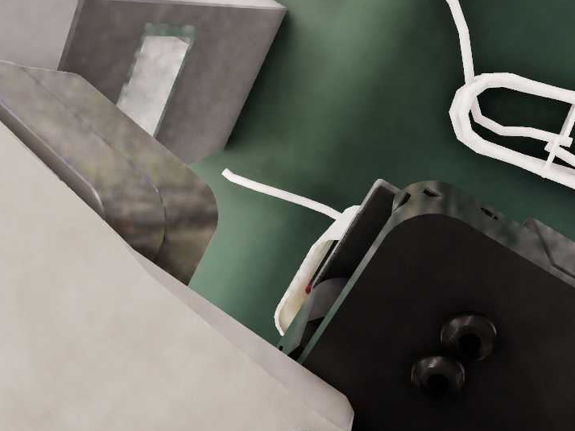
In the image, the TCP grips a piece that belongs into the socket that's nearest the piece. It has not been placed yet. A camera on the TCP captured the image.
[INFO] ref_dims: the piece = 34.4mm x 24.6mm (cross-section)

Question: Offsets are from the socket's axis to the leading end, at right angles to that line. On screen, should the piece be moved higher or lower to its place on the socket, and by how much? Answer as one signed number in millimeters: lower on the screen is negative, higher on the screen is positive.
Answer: +13 mm
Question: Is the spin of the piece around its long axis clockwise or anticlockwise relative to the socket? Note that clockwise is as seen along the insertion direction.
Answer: anticlockwise
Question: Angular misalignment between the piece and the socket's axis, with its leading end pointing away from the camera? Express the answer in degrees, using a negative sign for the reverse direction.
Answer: -1
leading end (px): [308, 258]
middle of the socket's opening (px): [146, 98]
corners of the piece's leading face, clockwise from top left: [346, 199], [300, 279], [269, 320], [318, 234]
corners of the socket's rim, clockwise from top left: [145, 35], [193, 34], [147, 149], [98, 165]
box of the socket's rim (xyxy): [98, 34, 193, 165]
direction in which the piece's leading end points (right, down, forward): [-0.85, -0.53, 0.02]
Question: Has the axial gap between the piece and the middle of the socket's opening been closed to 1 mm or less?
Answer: no
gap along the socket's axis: 58 mm
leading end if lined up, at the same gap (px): [335, 215]
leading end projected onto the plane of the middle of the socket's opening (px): [121, 142]
